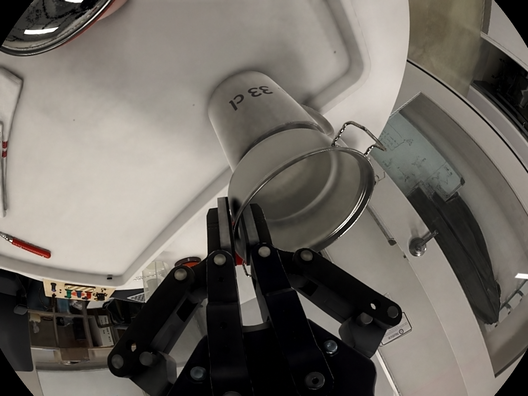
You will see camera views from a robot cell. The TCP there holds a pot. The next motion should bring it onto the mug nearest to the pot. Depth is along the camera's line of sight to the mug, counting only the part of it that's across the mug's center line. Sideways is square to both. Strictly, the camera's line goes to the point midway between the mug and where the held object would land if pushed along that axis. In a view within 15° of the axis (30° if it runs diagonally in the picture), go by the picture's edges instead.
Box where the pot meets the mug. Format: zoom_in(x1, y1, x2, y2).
zoom_in(180, 90, 360, 270)
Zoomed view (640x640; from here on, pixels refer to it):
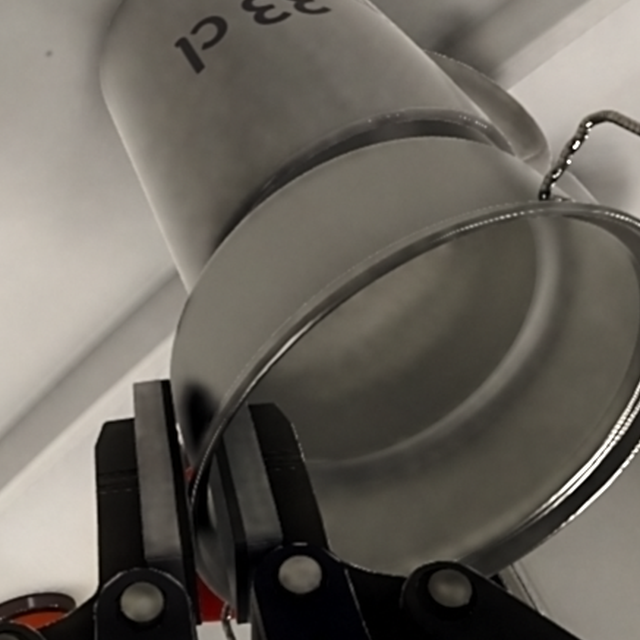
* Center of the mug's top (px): [372, 261]
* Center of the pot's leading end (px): [378, 328]
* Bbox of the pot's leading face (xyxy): [174, 137, 549, 472]
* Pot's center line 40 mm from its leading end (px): [475, 469]
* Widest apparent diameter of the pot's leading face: 410 px
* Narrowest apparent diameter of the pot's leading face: 289 px
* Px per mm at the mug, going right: 4.4
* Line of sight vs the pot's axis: 47 degrees
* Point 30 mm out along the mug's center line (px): [436, 361]
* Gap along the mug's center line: 19 mm
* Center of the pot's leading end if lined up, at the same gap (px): [412, 322]
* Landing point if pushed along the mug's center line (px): [339, 265]
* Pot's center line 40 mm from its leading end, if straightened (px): [475, 490]

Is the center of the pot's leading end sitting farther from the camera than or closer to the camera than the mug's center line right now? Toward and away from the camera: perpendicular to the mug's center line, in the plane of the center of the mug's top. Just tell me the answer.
Closer

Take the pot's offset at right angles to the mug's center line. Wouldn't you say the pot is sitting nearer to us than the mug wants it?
Yes

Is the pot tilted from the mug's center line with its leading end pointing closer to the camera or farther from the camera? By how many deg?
Farther, 12 degrees

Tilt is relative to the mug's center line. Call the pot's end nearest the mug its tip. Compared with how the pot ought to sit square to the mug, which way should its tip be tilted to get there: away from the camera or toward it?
Toward it

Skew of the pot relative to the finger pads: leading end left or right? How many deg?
Left, 8 degrees
